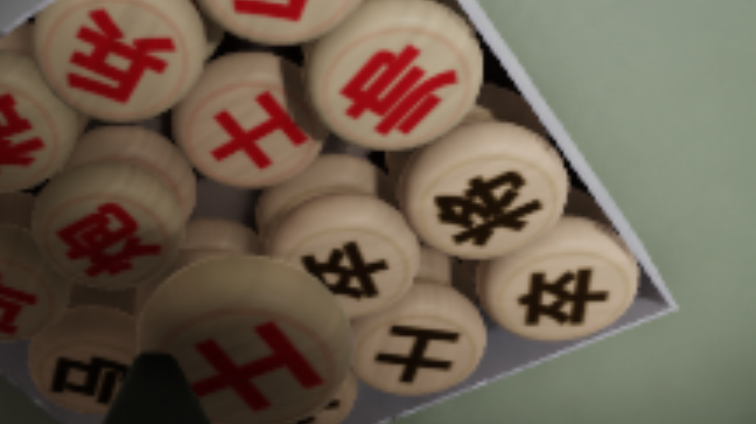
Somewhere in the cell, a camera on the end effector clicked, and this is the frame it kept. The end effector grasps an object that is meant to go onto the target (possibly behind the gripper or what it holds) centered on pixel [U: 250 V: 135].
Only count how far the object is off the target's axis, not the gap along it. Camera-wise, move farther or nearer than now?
Farther

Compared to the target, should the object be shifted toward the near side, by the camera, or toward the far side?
Toward the far side, 1.6 mm.

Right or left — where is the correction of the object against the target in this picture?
Right

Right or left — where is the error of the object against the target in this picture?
Left
